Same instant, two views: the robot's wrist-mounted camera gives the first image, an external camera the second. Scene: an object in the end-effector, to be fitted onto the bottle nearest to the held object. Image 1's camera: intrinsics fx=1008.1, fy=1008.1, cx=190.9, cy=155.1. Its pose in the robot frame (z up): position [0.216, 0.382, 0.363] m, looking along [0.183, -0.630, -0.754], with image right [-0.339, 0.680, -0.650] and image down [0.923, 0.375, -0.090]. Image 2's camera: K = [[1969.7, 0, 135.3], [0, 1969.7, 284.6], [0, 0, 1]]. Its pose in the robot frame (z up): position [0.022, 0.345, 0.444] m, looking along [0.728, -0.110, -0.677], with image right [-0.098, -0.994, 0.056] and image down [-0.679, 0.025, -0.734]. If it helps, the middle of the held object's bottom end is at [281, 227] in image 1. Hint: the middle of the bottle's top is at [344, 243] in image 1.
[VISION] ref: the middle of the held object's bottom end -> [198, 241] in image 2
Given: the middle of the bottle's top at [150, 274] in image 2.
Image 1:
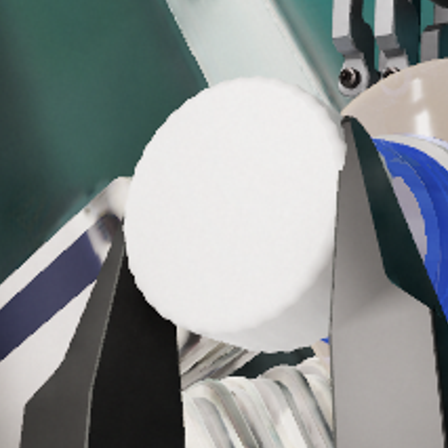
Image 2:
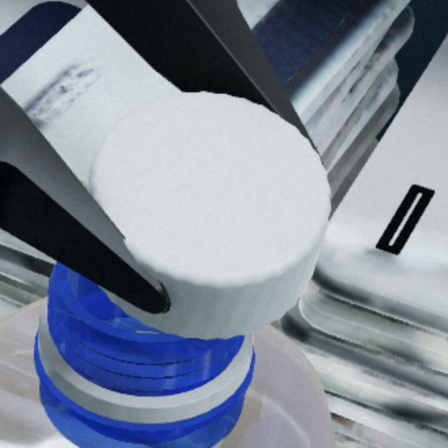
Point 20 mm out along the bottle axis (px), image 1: [262, 239]
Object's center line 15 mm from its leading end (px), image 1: [225, 199]
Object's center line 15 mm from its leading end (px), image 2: [212, 182]
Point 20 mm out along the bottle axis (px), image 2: [158, 176]
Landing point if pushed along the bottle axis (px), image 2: [195, 268]
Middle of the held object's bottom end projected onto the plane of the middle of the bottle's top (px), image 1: [304, 228]
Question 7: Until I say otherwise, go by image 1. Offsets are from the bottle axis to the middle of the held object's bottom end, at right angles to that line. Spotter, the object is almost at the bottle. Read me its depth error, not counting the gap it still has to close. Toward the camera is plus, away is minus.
-7.1 mm
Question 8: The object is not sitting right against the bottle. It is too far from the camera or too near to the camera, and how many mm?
Too far from the camera, by 7.1 mm.
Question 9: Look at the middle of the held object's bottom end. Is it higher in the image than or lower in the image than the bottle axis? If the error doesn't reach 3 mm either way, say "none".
none
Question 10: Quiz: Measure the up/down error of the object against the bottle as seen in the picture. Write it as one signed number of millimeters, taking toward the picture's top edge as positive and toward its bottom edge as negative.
+1.8 mm
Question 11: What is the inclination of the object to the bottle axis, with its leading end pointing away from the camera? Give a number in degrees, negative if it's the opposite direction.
3
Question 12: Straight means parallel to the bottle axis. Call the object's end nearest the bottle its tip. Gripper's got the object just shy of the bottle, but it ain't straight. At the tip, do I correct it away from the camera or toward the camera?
Toward
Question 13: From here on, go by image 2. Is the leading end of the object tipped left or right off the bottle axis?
Left
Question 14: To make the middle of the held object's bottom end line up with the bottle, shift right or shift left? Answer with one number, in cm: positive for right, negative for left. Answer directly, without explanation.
-0.70
